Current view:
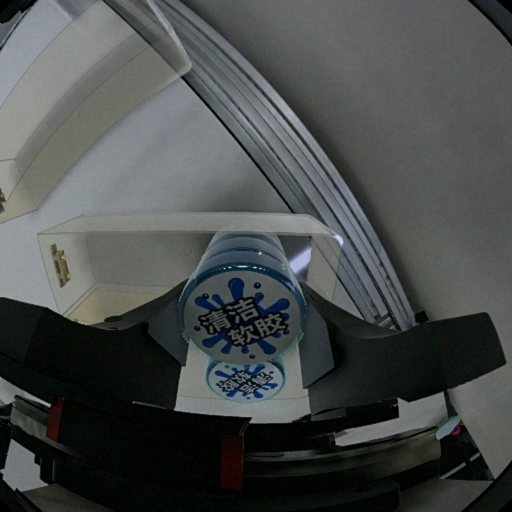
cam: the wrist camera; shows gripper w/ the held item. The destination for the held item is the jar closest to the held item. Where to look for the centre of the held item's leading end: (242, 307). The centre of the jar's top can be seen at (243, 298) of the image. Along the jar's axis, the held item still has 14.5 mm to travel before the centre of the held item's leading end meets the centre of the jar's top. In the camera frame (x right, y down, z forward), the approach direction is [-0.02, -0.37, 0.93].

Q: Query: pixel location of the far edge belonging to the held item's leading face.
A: (240, 351)
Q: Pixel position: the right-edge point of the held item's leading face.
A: (301, 309)
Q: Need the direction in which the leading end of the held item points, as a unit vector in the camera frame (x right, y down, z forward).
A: [-0.02, -0.35, 0.94]
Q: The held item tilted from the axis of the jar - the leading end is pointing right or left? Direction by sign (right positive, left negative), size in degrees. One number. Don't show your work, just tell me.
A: 0
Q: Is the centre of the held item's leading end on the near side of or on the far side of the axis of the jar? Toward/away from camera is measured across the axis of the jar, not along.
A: near side
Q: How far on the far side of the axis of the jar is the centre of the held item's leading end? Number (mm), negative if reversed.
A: -3
